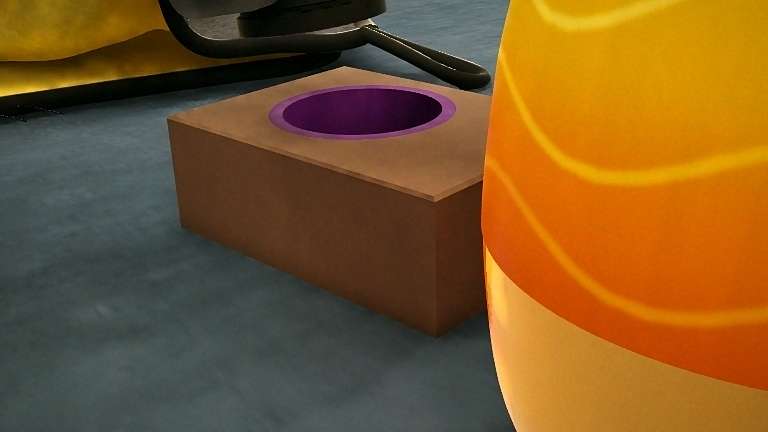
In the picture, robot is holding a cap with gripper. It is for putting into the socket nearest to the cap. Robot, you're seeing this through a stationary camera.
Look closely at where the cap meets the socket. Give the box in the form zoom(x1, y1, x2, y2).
zoom(120, 0, 520, 400)
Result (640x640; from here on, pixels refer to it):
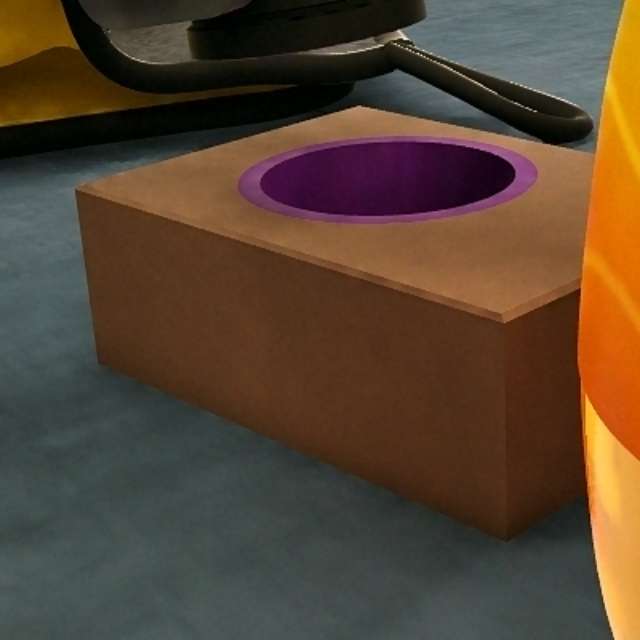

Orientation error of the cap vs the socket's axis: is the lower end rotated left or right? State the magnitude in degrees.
Right, 7°

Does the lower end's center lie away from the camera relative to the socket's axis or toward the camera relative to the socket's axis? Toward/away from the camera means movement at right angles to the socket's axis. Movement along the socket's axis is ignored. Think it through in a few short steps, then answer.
Lower end at x=309, y=37, socket at x=387, y=175
Gap along the axis ≈ 16.1 mm
Pushed straight in, it lands at x=318, y=166
Its miss has a component of 12.3 px away from the camera
Scale that way ≈ 2.29 px/mm
Offset = 12.3 / 2.29 = 5.4 mm
Answer: Away

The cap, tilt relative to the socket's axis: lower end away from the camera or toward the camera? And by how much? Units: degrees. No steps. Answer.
Toward, 5°
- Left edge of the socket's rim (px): x=259, y=181
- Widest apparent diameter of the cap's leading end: 240 px
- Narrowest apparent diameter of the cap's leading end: 26 px
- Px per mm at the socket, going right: 8.2
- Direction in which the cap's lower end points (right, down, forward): [0.16, 0.93, 0.32]
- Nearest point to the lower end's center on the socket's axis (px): x=382, y=43
